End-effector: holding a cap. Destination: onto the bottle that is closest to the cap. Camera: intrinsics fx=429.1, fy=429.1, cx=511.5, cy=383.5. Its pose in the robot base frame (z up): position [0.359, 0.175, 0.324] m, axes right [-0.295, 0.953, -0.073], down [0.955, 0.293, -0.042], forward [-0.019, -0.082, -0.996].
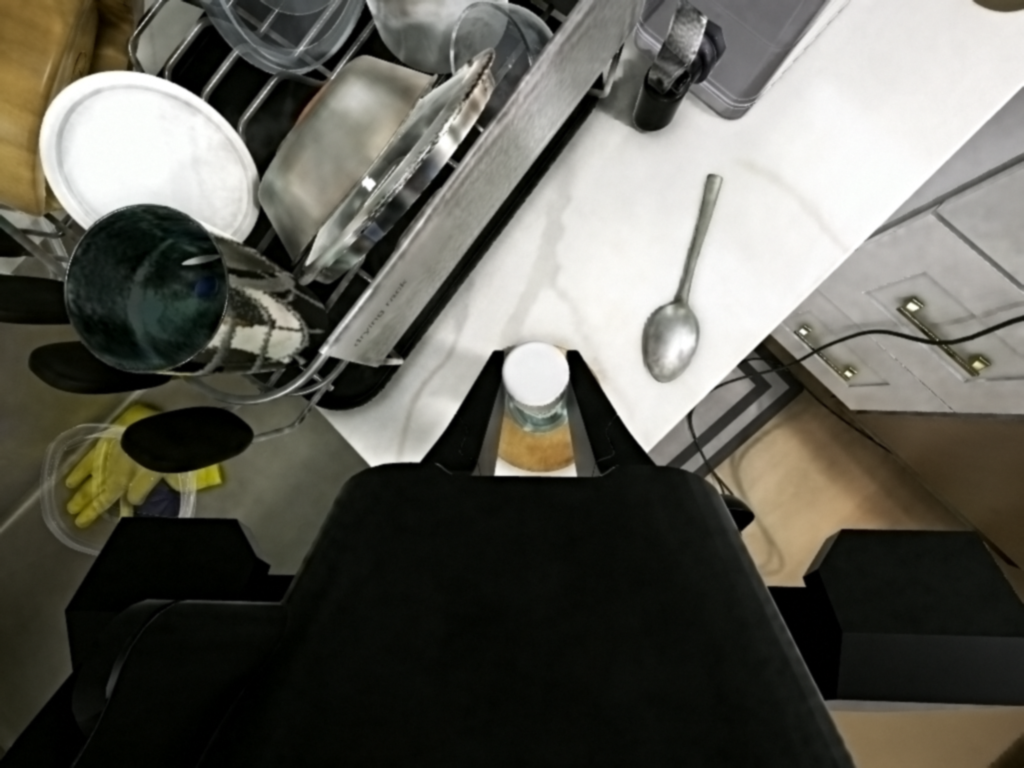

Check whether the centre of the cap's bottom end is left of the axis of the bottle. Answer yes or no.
Yes
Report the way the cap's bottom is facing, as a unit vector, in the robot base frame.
[0.12, 0.03, -0.99]
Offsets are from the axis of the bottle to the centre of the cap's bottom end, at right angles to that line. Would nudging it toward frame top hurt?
Yes
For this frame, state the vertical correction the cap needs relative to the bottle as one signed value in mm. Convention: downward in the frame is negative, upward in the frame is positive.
-5 mm
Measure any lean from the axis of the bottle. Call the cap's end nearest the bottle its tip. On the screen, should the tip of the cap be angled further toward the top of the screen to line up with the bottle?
Yes
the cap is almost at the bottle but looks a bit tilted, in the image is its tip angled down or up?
its tip is angled down.
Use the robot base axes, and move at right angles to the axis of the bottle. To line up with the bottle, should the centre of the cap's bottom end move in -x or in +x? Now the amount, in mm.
+x, 4 mm
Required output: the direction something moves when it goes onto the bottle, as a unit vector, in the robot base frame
[0.00, 0.00, -1.00]
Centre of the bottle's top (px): (539, 396)
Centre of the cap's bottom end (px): (536, 383)
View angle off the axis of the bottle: 1°
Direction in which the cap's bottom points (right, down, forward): [0.07, 0.17, 0.98]
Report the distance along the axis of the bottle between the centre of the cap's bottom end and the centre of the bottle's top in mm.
Can't tell exactly when looking along the axis: roughly 13 to 32 mm. A look from the side would settle it.
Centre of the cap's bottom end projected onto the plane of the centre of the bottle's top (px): (536, 385)
